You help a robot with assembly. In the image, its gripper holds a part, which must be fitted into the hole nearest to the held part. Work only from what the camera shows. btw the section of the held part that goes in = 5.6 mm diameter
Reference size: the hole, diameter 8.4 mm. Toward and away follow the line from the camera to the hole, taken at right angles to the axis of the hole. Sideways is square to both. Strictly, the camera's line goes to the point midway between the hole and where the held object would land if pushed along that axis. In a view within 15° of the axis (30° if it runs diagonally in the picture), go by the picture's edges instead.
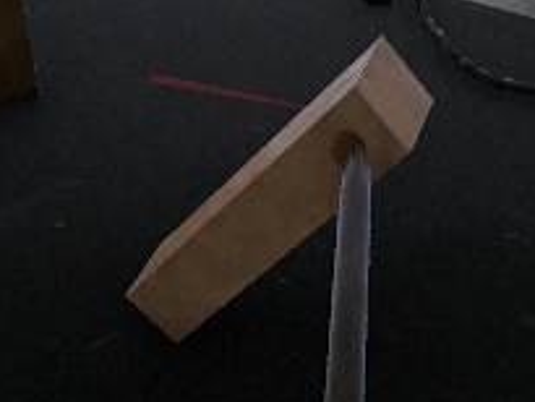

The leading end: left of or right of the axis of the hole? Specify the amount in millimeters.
1.7 mm right
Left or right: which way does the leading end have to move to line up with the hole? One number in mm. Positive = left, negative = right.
1.7
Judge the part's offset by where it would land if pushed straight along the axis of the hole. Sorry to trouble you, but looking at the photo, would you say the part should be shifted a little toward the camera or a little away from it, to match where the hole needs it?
away
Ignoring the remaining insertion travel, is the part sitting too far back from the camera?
No.
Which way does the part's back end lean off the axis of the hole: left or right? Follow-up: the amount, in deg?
11 degrees right
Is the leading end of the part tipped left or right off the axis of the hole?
Left
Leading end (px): (358,148)
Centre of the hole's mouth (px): (348,150)
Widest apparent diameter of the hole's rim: 42 px
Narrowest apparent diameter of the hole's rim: 36 px
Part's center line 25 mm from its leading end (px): (354,214)
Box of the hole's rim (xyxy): [328, 130, 367, 169]
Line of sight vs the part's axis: 28 degrees
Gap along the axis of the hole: 2.4 mm
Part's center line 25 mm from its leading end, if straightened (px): (326,210)
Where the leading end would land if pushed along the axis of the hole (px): (360,143)
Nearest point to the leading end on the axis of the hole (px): (345,155)
